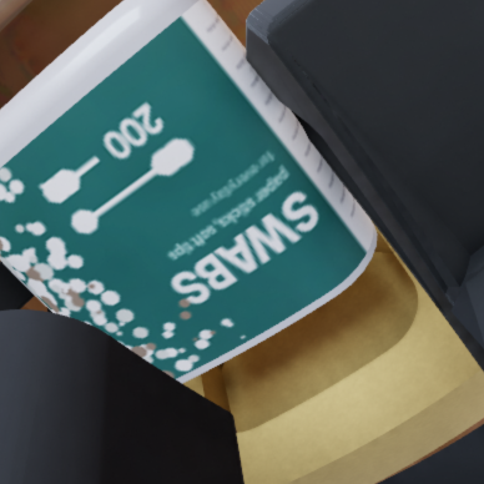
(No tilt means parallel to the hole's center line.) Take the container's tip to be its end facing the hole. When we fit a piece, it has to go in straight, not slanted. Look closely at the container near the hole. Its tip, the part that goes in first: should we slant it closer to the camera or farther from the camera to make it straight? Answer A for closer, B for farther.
B
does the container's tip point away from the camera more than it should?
no
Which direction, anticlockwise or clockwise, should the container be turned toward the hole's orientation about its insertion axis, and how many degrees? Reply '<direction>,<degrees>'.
anticlockwise,1.5
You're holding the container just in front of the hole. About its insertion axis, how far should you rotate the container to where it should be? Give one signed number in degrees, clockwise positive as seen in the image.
-1.5°
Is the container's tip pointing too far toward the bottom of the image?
Yes
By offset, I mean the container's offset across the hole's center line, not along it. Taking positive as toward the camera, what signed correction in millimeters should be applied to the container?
-3.4 mm
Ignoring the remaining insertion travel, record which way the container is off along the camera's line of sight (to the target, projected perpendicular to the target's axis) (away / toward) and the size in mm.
Toward, 3.4 mm
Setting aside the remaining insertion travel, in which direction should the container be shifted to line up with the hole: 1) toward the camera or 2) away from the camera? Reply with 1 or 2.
2
